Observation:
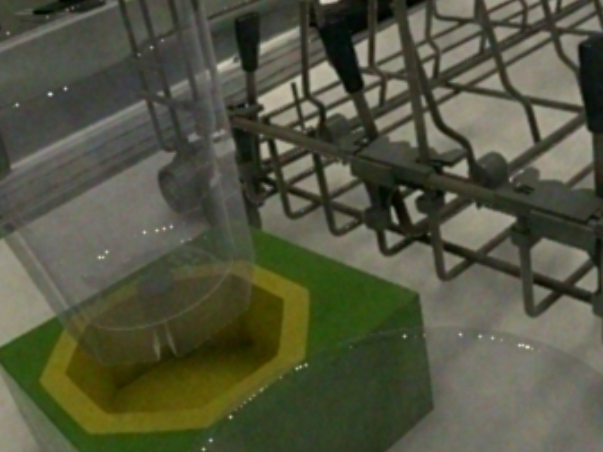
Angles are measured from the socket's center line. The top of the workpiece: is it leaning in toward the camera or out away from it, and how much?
In toward the camera, 3 degrees
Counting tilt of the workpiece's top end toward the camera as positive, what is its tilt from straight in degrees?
3°
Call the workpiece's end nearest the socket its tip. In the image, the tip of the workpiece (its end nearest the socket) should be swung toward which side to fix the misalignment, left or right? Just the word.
left
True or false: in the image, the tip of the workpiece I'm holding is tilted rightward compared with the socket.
True
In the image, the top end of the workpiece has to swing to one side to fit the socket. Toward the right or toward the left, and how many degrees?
Toward the right, 4°
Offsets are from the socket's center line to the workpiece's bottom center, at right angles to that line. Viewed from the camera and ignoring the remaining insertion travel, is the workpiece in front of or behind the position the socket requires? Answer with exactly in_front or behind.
behind
